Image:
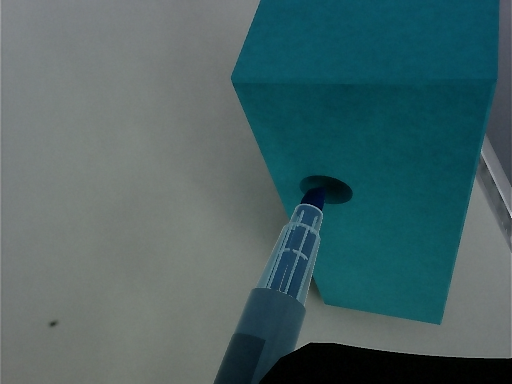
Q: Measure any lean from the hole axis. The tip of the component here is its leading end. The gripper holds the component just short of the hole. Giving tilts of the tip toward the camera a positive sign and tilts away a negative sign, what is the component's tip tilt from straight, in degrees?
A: -5°
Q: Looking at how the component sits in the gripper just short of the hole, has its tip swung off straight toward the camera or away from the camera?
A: Its tip has swung 5° away from the camera.
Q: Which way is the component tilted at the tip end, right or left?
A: Right
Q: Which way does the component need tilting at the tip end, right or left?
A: Left
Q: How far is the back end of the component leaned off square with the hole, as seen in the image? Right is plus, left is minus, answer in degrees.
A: -5°
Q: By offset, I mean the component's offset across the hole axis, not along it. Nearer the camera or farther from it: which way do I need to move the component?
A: Farther from it.
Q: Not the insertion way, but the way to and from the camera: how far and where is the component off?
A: 0.8 mm too close to the camera
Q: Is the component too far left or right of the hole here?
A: left
